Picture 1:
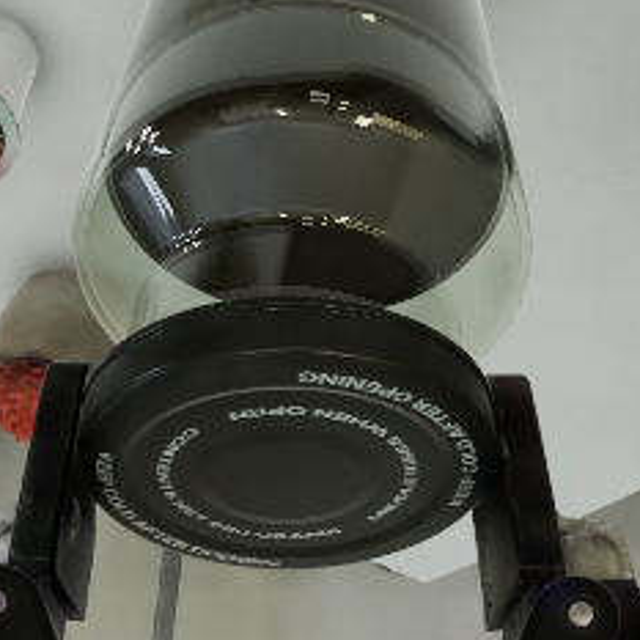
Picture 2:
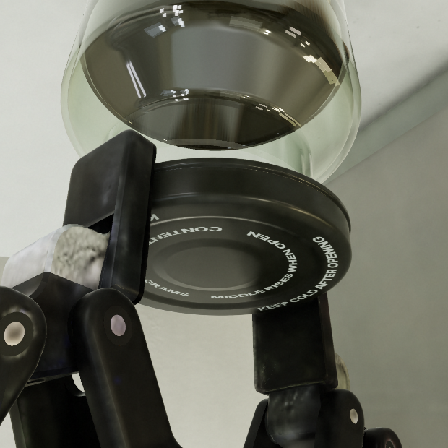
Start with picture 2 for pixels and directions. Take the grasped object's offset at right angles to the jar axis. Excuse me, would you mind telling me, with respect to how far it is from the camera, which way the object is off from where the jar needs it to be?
Too near the camera
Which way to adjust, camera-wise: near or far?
Far.
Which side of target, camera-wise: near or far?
Near.
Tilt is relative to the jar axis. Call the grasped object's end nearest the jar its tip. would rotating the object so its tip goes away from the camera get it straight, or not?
yes
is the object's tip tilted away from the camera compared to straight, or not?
no
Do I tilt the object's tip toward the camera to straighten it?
No.
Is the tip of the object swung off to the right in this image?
No.
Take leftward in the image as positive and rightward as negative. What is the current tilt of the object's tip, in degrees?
2°
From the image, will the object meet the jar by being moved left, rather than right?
Yes
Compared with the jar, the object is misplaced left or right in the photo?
Right
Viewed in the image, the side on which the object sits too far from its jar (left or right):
Right
